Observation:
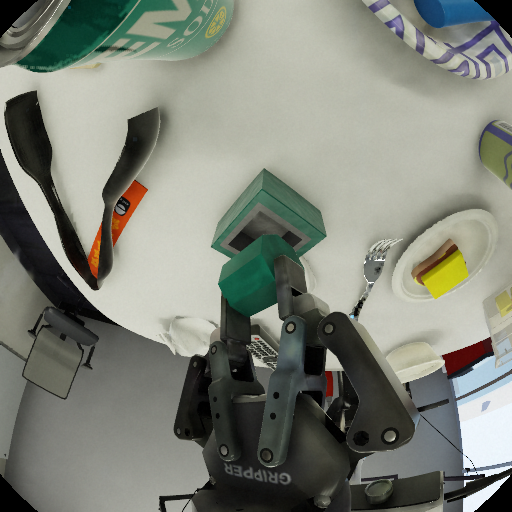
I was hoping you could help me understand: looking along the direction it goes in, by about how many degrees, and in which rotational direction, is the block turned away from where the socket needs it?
6° clockwise
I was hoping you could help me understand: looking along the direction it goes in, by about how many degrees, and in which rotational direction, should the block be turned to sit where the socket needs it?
6° counterclockwise
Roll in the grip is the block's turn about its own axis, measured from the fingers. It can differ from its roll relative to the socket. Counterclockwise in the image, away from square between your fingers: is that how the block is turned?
Yes
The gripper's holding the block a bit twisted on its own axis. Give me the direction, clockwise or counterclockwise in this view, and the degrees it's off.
Counterclockwise, 5°
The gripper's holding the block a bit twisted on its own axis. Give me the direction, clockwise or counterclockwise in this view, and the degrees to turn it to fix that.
Clockwise, 5°
